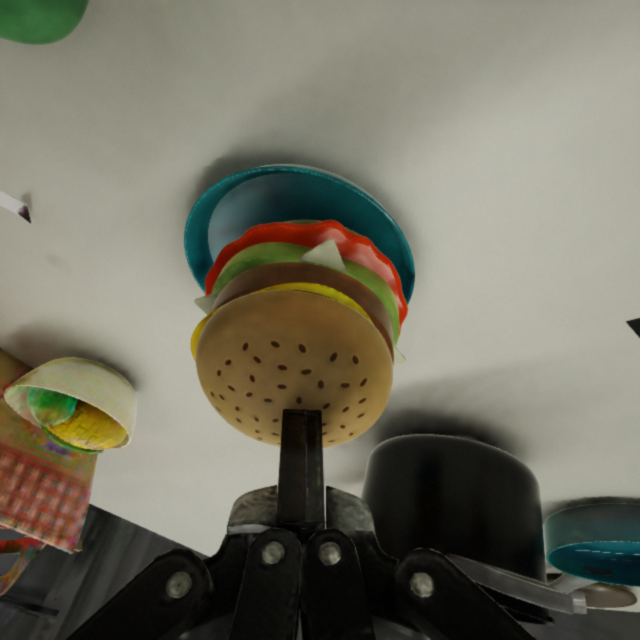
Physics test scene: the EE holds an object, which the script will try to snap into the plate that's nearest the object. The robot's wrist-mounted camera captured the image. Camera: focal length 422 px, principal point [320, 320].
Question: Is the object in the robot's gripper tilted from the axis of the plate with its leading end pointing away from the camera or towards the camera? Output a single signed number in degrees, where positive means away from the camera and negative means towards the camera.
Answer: 9

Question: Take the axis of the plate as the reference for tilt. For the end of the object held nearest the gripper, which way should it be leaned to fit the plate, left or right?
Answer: left

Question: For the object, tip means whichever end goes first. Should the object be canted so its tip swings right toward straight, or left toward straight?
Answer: Right

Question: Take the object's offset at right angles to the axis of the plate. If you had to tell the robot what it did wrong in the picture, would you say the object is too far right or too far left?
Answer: I'd say it's too far right.

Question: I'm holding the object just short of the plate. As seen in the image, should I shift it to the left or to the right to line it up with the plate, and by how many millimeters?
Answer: To the left, 8 mm
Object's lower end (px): [311, 293]
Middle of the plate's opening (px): [296, 275]
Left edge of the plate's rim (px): [185, 240]
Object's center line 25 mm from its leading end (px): [303, 333]
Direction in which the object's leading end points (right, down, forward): [0.10, -0.64, 0.76]
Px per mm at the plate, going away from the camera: 1.7
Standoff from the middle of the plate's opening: 7 mm
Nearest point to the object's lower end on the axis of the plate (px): [292, 287]
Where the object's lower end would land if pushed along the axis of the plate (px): [314, 281]
